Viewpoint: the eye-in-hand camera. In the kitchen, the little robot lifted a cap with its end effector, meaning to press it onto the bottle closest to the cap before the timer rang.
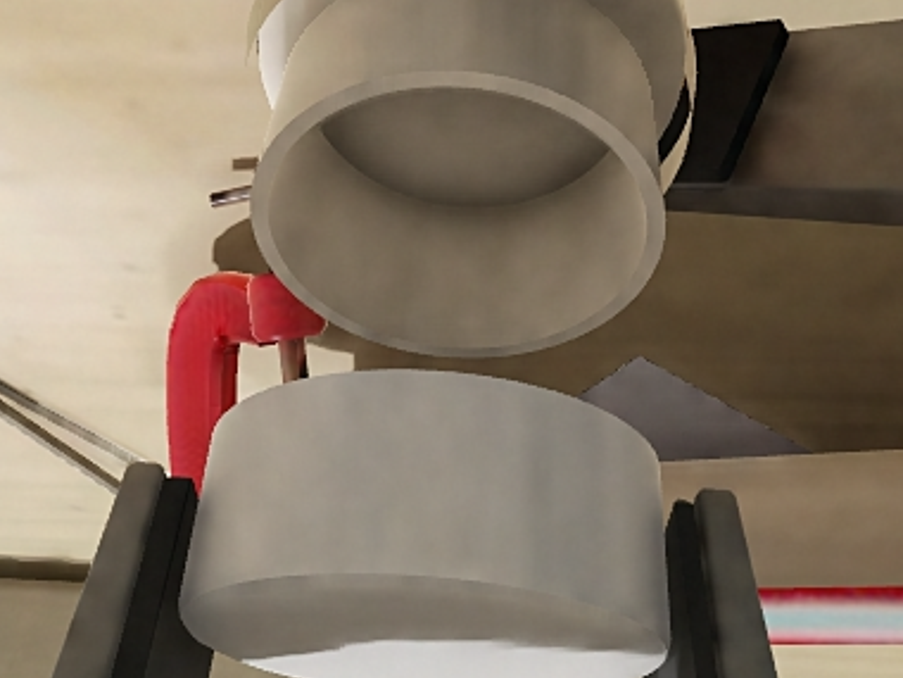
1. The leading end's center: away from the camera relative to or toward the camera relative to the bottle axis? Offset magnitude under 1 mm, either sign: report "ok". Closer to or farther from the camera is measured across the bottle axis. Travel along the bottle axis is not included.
Away
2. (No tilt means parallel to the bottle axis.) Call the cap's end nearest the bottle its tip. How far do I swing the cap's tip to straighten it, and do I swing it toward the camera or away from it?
9°, away from the camera
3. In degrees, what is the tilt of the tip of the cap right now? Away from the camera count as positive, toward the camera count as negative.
-9°
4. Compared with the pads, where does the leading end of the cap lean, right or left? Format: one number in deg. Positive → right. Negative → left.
1
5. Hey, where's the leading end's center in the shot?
(433, 470)
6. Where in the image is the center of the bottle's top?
(455, 235)
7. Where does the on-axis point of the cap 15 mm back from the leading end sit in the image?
(424, 602)
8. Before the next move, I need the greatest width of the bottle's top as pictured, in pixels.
419 px
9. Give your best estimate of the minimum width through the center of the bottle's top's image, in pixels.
288 px
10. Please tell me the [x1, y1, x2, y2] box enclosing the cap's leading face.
[211, 369, 659, 542]
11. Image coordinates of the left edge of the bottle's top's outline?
(247, 219)
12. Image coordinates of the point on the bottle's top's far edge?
(445, 360)
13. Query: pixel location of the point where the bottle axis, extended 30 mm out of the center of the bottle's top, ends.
(437, 474)
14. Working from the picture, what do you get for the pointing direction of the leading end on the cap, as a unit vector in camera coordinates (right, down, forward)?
[0.07, -0.80, 0.60]
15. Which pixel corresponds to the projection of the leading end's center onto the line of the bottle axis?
(447, 343)
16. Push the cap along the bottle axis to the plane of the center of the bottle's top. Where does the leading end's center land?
(441, 365)
